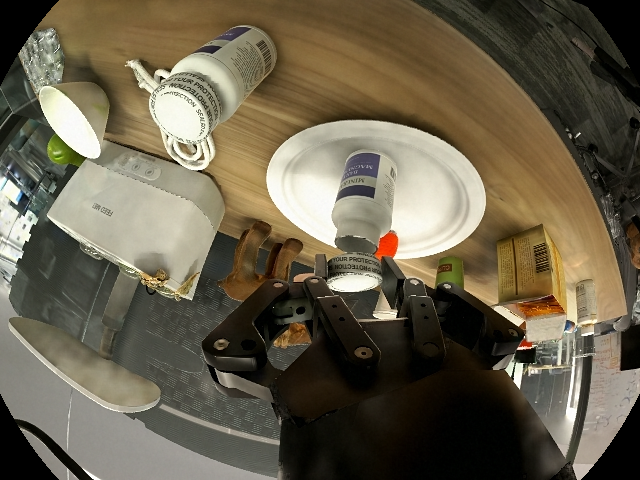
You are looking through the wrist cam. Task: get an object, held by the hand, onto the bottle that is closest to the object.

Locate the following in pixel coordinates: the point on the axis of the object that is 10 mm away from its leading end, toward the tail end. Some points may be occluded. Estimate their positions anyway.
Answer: (353, 276)
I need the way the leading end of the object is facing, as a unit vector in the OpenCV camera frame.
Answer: [0.00, -0.87, 0.50]
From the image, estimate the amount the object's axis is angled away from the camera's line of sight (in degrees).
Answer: 66.0 deg
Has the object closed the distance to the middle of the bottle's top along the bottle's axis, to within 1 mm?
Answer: No
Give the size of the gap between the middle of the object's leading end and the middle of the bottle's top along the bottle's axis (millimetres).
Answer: 12 mm
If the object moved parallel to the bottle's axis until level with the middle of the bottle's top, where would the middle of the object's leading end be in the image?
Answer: (356, 248)
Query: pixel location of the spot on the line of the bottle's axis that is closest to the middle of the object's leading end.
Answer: (352, 261)
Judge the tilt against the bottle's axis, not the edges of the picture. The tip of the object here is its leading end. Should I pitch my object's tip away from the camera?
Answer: No.
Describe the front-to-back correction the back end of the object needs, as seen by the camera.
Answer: Leaning away from the camera
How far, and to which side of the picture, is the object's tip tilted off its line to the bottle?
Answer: 14.9° to the left
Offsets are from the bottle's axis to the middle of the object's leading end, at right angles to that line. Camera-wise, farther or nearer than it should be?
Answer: Farther
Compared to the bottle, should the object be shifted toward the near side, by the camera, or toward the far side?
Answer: Toward the near side, 4 mm.
